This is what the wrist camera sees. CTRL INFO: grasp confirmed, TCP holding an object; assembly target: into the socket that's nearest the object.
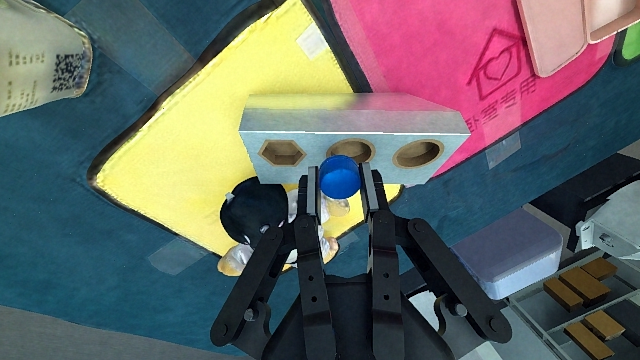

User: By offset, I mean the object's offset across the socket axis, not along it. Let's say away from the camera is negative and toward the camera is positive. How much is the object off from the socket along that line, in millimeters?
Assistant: +8 mm
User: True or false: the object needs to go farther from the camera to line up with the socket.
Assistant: True
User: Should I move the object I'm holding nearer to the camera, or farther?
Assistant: I should move it farther.
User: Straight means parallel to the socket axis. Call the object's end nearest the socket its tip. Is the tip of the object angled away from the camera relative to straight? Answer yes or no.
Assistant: yes
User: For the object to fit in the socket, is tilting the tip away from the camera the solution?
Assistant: No
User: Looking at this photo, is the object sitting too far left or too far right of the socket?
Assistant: It's sitting too far left.
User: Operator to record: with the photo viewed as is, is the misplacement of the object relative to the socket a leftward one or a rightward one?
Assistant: Leftward
